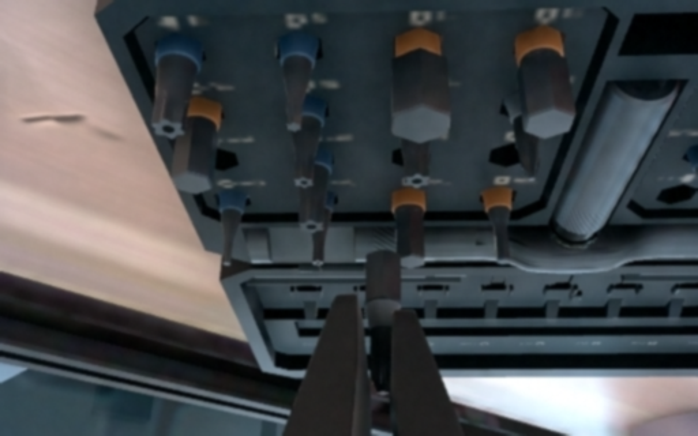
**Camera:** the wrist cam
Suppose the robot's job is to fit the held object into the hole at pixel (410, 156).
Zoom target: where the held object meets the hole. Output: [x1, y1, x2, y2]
[140, 6, 570, 436]
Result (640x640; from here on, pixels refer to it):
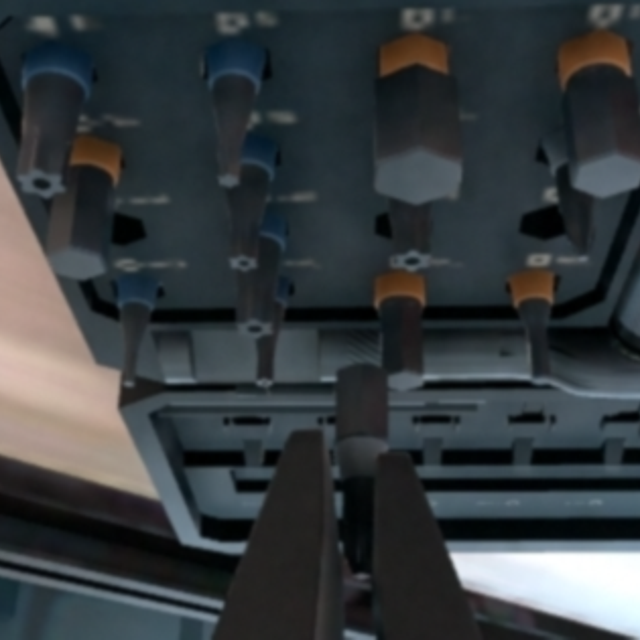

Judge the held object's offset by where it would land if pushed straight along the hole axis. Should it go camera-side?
Yes.

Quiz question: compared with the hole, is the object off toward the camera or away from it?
Away from it
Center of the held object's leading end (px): (362, 372)
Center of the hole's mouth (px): (403, 225)
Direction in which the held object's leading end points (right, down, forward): [0.02, -0.88, 0.48]
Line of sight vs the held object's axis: 65°
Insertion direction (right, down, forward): [0.01, -0.88, 0.48]
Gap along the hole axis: 16.0 mm
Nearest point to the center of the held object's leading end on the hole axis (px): (407, 339)
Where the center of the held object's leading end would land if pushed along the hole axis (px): (360, 263)
